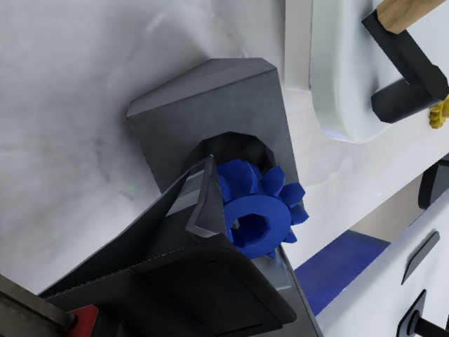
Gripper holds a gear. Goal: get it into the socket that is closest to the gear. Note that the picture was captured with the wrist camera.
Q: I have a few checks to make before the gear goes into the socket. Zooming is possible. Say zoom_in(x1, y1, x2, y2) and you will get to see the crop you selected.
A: zoom_in(120, 60, 300, 240)
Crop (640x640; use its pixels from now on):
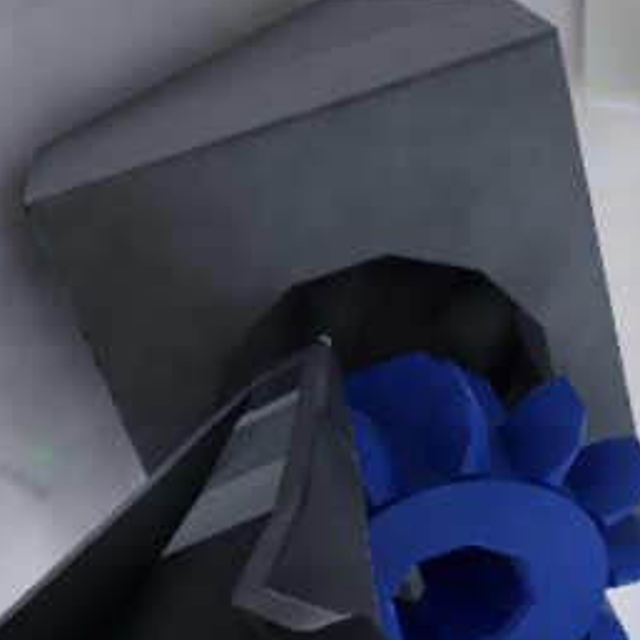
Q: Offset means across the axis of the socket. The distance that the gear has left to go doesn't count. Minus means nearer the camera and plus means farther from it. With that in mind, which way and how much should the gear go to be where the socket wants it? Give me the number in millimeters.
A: -2 mm
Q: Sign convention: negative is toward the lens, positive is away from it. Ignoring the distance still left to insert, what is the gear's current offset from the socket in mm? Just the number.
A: 2
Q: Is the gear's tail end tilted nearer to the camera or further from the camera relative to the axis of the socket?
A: further
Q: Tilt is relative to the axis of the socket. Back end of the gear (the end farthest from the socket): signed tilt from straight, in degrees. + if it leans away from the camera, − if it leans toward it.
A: 5°
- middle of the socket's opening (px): (388, 422)
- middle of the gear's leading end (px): (400, 444)
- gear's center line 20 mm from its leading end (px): (438, 544)
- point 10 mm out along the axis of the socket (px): (403, 462)
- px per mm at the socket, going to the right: 7.7
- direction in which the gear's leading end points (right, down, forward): [-0.20, -0.54, 0.82]
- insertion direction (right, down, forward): [-0.18, -0.46, 0.87]
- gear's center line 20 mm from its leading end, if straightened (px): (434, 532)
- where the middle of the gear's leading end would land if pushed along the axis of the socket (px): (397, 436)
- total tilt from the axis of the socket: 5 degrees
